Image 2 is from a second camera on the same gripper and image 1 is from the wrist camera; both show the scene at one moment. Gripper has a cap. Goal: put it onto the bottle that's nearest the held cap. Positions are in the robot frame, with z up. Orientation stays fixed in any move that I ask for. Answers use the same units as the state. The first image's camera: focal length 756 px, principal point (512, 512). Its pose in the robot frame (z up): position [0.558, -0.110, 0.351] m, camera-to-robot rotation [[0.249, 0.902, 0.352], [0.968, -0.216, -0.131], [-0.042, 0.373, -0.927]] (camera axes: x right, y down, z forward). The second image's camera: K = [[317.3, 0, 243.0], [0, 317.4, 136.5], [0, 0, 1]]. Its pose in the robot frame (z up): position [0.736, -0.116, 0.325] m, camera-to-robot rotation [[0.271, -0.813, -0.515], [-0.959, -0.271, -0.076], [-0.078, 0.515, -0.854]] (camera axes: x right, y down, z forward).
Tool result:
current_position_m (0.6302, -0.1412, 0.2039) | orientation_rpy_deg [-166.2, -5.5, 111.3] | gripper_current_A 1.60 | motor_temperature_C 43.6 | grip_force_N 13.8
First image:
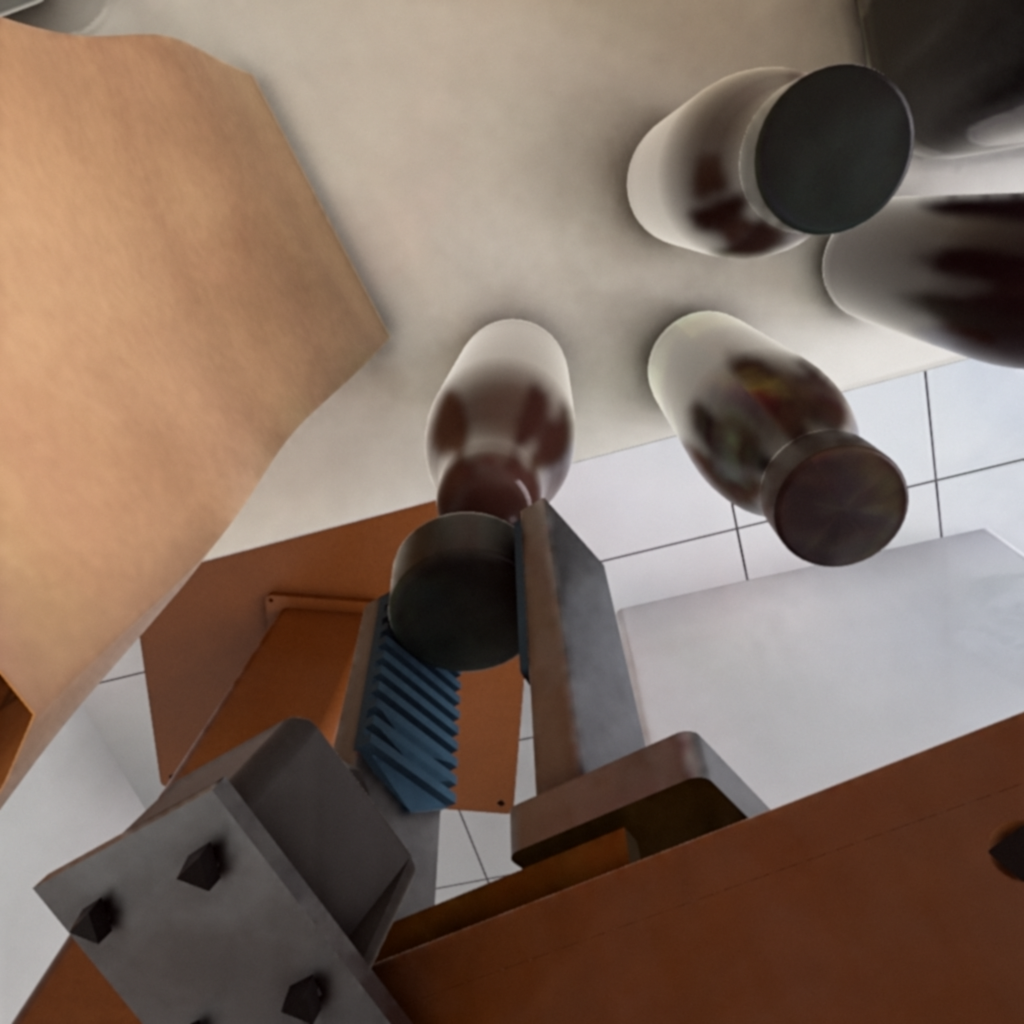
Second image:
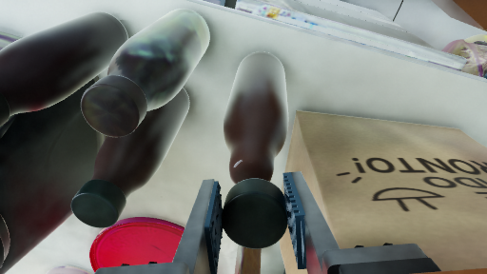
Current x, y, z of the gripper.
(0.6302, -0.1412, 0.2039)

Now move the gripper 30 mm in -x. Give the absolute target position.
(0.6002, -0.1412, 0.2039)
